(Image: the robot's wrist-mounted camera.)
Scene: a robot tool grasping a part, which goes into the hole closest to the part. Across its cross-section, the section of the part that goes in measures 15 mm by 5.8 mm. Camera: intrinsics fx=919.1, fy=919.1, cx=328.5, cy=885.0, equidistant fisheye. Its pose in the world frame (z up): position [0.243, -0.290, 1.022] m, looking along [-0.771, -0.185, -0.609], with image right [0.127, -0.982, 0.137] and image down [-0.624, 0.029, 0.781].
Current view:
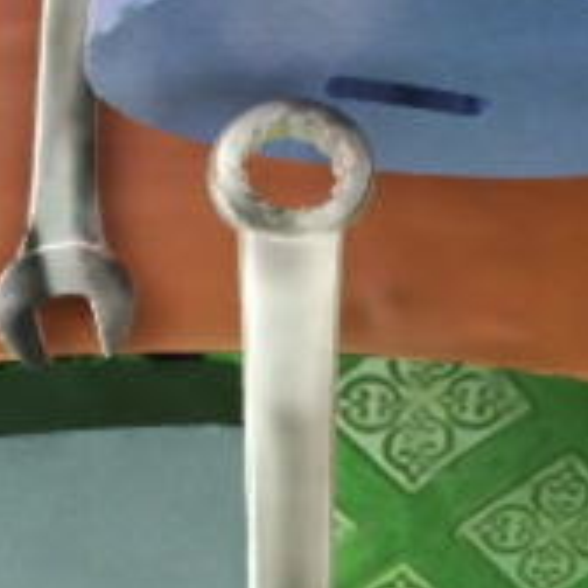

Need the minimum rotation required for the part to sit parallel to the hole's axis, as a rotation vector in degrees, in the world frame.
[-1, -1, -3]

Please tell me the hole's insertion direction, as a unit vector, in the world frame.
[0.92, 0.00, -0.38]

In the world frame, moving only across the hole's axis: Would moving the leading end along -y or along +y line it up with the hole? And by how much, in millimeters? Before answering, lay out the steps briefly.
Move right ≈ 10.7 mm, along [0.07, -0.98, 0.16]
Move farther from the camera ≈ 3.7 mm, along [-0.38, -0.17, -0.91]
y: 10.7 × -0.98 + 3.7 × -0.17 = -11.1 mm
Answer: -y, 11.1 mm

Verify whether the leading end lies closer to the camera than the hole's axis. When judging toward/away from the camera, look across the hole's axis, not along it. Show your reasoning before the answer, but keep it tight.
Leading end at (291,102), hole at (407,96)
Gap along the axis ≈ 3.0 mm
Pushed straight in, it lands at (293,75)
Its miss has a component of 12.8 px closer to the camera
Scale that way ≈ 3.44 px/mm
Offset = 12.8 / 3.44 = 3.7 mm
Answer: yes

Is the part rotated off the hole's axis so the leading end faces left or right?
left

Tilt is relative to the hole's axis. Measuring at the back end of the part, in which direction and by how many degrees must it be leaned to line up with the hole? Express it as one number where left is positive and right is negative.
+4°

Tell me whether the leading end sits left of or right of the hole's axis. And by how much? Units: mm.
left, 10.7 mm

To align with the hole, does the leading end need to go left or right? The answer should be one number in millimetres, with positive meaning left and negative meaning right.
-10.7

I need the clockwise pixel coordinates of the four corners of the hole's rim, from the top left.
(332,74), (496,100), (474,118), (319,95)

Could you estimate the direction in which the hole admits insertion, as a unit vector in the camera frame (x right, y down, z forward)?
[0.06, -0.88, -0.48]

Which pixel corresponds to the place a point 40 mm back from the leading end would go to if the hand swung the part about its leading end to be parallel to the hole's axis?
(265,502)
